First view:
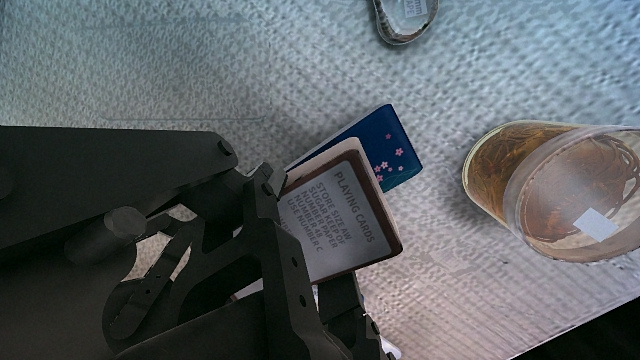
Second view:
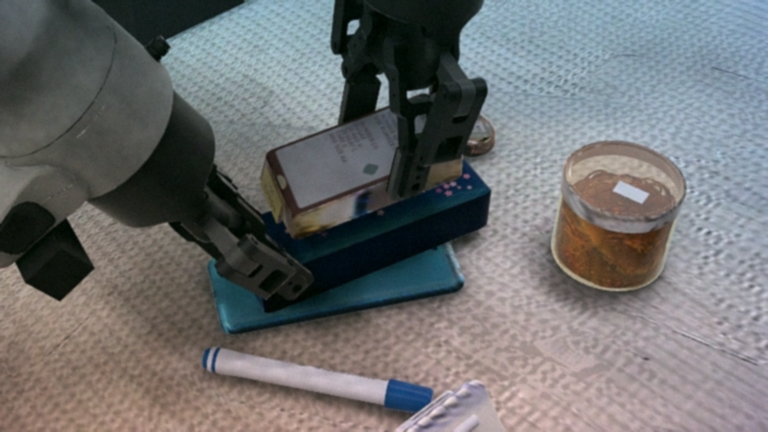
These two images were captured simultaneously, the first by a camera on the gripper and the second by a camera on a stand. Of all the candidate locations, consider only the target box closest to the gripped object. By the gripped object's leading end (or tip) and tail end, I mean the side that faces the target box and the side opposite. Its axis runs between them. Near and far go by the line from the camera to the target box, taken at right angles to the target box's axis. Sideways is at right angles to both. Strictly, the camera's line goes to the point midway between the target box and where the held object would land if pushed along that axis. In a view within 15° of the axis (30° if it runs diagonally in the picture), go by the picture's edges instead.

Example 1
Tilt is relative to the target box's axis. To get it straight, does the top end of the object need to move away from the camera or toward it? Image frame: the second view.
Away
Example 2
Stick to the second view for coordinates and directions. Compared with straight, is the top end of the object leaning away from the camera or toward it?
Toward
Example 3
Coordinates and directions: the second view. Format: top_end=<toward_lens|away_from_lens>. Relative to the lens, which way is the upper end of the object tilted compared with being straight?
top_end=toward_lens
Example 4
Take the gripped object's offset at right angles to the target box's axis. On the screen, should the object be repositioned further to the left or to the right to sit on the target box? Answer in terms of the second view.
It should be repositioned further to the right.
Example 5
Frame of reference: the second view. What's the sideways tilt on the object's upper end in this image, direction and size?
Left, 2.7°
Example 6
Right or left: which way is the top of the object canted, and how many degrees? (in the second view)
Left, 2.7 degrees
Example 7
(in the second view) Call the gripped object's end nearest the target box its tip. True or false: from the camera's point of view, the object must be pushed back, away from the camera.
True
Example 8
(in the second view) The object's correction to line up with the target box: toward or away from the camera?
Away
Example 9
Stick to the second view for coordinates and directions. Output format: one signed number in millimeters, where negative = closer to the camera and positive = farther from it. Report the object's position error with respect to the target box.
-2.1
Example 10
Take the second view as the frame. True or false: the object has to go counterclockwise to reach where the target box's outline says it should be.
True.
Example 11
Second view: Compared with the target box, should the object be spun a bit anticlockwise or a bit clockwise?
anticlockwise
